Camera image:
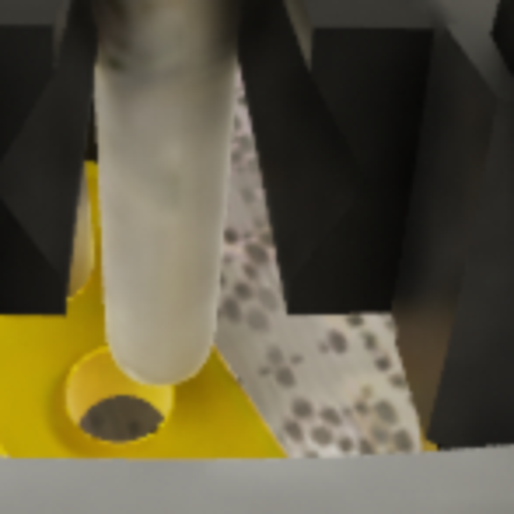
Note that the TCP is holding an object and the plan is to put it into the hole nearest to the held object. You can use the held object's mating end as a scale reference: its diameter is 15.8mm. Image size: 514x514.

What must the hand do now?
Swing the object's upper end 13° nearer to the camera, pivoting on its lower end. Shift the object 6.3 mm to the left and 3.5 mm nearer to the camera. Then slide it straight in.
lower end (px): x=159, y=357
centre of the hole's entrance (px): x=119, y=394
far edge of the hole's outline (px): x=118, y=347
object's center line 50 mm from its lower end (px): x=166, y=80
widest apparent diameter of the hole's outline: 105 px
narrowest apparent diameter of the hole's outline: 93 px
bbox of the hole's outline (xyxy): [67, 348, 171, 442]
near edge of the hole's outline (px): x=120, y=442
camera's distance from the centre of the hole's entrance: 15.1 cm
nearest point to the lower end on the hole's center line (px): x=118, y=380
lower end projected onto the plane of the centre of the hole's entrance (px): x=159, y=372
